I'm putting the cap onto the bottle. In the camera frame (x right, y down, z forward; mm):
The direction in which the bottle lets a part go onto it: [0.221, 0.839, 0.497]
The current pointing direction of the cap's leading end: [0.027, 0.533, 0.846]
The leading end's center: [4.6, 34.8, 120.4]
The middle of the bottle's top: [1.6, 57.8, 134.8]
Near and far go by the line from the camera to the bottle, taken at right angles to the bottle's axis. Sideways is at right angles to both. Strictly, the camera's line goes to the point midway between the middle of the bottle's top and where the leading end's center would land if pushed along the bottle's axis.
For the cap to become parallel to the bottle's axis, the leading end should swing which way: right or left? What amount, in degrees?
3.5° right
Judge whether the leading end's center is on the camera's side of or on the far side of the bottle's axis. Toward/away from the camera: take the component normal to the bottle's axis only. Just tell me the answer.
Camera's side
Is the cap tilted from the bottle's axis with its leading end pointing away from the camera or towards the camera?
Away
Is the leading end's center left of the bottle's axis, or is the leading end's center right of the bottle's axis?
Right
